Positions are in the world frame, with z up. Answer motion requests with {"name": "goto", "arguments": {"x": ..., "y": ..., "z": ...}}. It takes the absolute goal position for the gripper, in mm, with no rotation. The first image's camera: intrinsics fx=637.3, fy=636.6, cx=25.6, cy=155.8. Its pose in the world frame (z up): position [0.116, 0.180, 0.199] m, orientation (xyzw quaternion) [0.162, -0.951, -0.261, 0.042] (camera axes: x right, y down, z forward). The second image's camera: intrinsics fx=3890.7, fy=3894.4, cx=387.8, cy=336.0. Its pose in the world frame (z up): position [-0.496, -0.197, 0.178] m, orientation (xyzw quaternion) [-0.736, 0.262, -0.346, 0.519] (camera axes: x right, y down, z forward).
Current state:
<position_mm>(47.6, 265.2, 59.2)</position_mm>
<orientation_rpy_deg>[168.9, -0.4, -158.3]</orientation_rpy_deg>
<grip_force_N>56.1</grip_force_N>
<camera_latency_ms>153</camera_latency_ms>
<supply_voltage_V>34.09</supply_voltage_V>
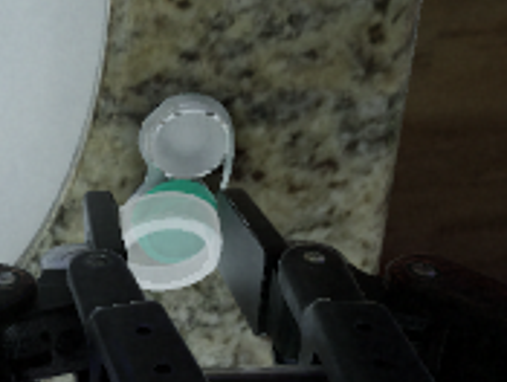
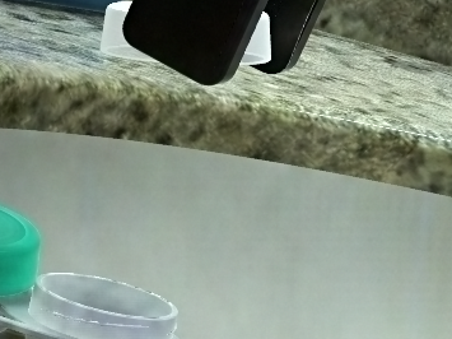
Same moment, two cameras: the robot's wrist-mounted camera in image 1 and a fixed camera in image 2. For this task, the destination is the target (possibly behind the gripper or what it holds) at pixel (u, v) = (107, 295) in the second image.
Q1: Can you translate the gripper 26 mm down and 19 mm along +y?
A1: {"name": "goto", "arguments": {"x": 47.6, "y": 284.2, "z": 33.2}}
